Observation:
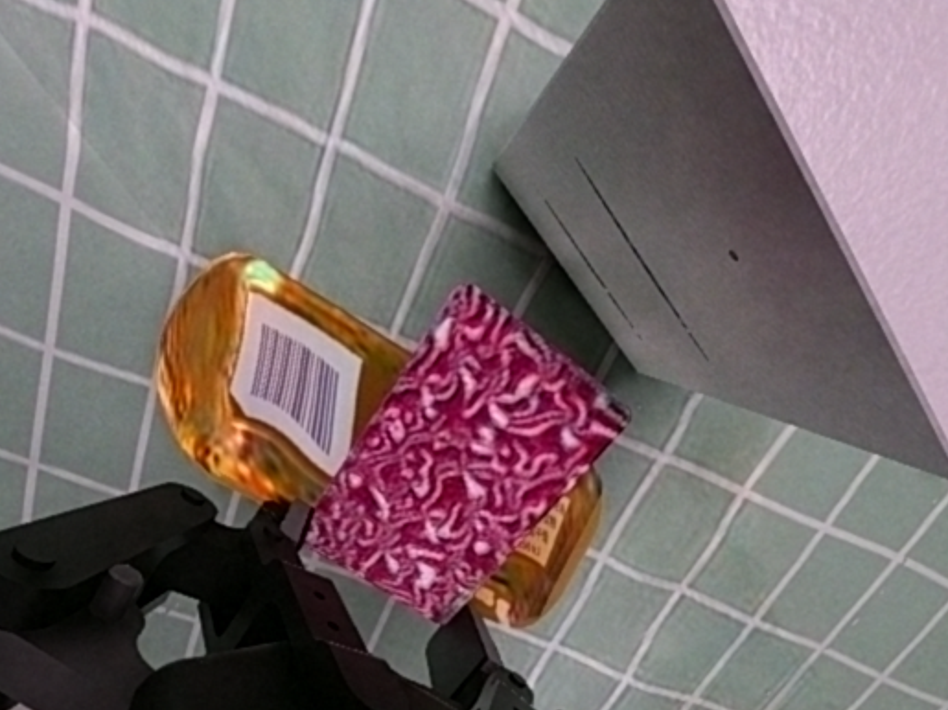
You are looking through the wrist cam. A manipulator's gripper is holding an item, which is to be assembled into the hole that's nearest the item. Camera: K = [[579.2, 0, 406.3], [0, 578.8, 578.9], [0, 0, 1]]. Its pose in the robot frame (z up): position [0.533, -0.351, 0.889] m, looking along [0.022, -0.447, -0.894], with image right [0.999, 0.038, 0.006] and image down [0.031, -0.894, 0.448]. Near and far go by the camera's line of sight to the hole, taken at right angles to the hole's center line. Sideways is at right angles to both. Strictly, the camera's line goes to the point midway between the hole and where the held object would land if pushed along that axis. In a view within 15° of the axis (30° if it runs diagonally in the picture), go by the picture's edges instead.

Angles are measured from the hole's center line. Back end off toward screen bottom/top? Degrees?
Toward screen bottom, 11°

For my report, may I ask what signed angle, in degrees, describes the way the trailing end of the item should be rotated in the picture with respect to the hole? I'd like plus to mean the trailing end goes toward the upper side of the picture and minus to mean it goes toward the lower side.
+11°

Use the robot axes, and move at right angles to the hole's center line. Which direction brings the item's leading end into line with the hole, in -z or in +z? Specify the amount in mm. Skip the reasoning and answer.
+z, 2 mm

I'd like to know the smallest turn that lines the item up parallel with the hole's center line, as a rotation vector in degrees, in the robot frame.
[-5, 5, -13]

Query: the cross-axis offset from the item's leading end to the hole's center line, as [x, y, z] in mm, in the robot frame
[-0.5, 0.5, 1.8]

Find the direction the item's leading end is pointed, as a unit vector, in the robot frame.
[0.52, 0.84, 0.12]

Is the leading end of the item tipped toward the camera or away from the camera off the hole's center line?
Toward

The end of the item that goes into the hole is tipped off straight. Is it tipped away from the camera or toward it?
toward

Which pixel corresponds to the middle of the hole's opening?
[644, 265]

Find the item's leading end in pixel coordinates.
[554, 347]

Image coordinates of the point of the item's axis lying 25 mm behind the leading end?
[491, 429]

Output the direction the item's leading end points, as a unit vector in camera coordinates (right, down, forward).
[0.55, -0.69, -0.47]

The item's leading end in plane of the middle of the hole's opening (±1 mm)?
No

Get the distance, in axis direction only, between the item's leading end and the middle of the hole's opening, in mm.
26 mm

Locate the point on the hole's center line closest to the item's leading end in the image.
[554, 346]

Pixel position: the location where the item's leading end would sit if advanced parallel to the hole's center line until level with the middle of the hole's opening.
[643, 268]
